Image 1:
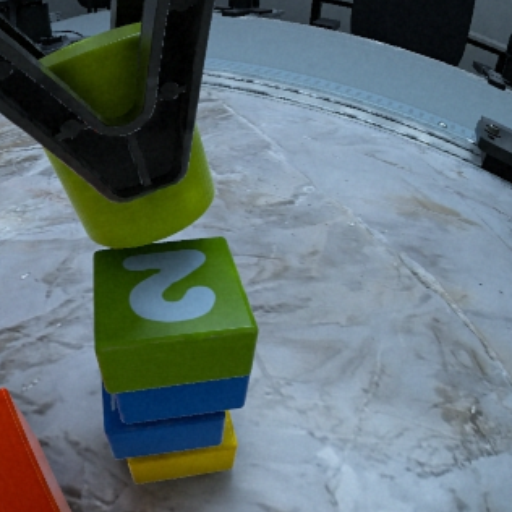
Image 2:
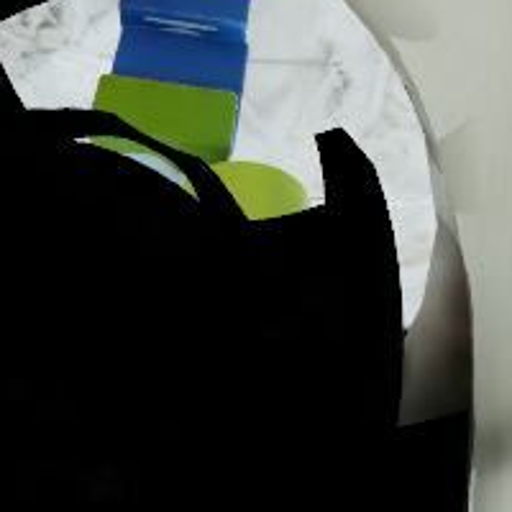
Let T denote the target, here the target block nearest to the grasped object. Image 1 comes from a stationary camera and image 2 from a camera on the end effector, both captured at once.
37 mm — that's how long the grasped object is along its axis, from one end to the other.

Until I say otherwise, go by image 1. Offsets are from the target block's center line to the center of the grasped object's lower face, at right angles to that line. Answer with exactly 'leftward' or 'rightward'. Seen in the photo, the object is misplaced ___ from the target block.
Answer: leftward

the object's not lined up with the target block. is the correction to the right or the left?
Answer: to the right

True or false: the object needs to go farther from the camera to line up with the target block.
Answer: False

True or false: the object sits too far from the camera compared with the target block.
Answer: True

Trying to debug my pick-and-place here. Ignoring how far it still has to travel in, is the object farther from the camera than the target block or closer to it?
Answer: Farther

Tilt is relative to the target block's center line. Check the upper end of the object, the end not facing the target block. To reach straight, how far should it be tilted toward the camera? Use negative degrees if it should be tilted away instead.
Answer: 2°

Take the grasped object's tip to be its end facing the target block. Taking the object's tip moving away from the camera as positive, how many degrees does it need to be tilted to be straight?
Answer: 2°

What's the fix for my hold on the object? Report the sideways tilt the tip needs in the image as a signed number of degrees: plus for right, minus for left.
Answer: -15°
